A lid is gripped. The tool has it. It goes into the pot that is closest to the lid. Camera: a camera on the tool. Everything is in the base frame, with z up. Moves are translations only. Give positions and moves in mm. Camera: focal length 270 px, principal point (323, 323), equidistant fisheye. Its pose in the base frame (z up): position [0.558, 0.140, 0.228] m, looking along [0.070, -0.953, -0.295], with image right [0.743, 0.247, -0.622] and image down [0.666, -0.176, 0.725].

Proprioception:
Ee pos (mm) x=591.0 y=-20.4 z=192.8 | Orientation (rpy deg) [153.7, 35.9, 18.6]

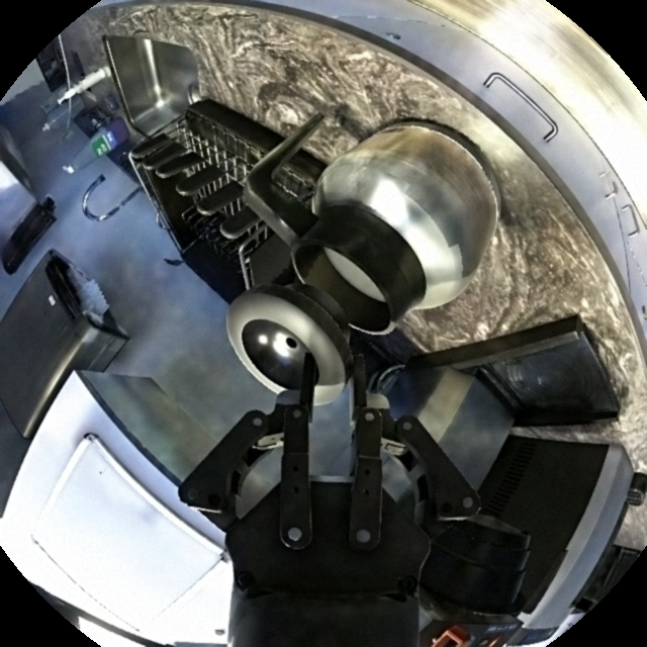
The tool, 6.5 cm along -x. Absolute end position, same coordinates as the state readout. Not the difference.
x=526.0 y=-20.4 z=192.8
